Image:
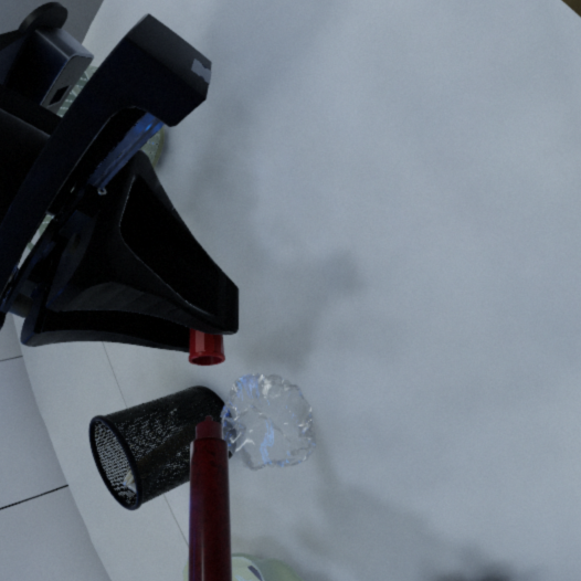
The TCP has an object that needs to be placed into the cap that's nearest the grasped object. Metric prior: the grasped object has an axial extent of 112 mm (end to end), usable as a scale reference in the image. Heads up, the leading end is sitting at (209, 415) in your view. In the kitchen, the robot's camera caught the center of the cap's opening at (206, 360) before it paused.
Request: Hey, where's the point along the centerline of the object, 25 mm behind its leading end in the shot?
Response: (209, 473)
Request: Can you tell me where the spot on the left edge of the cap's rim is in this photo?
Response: (191, 361)
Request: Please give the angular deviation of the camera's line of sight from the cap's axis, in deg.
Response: 73
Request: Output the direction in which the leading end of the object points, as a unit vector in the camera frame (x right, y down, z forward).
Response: [-0.01, -0.74, 0.68]
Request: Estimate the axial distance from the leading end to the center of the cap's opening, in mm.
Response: 20.4
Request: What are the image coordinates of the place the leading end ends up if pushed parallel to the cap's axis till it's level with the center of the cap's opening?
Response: (207, 367)
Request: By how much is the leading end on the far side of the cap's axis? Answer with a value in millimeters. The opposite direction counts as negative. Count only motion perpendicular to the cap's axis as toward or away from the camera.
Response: 9.8
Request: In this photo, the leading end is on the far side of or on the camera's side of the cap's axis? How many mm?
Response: 9.8 mm to the far side
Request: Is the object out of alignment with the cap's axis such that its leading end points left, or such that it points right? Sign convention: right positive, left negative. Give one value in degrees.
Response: 1
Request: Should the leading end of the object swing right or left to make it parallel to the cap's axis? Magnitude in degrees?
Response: 1° left
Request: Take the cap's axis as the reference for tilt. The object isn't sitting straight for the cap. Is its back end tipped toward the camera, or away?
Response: Toward
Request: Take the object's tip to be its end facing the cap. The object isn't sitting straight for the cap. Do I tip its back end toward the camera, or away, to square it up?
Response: Away
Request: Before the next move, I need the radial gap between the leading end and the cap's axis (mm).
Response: 9.8
